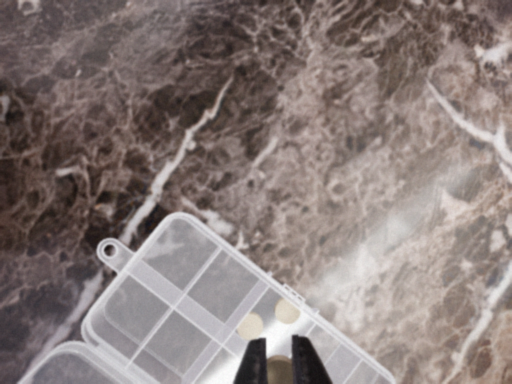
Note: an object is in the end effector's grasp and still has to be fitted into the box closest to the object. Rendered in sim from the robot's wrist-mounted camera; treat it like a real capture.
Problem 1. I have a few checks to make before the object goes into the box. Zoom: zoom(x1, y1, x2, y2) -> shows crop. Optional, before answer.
zoom(150, 204, 330, 384)
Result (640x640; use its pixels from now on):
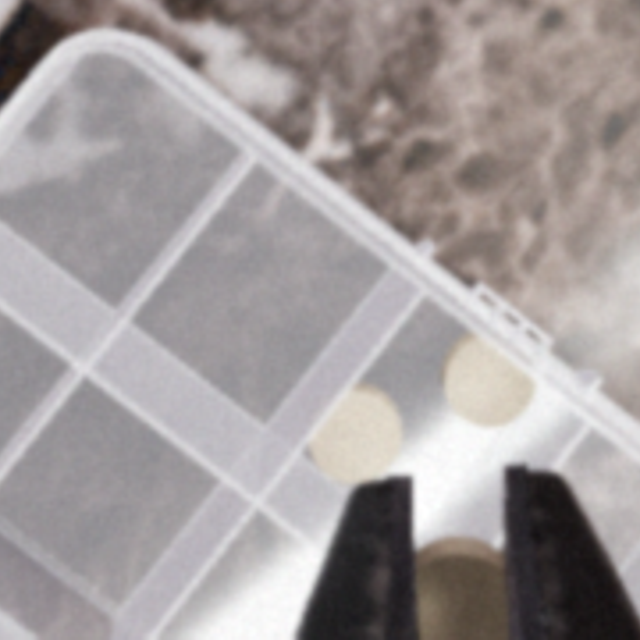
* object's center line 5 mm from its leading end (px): (460, 626)
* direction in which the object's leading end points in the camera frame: [0.05, -0.04, 1.00]
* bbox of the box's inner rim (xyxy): [261, 294, 587, 630]
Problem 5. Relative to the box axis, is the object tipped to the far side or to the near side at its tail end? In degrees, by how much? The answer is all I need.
far side, 1.1 deg
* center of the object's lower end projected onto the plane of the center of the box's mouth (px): (429, 461)
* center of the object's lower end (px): (459, 590)
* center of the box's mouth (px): (425, 462)
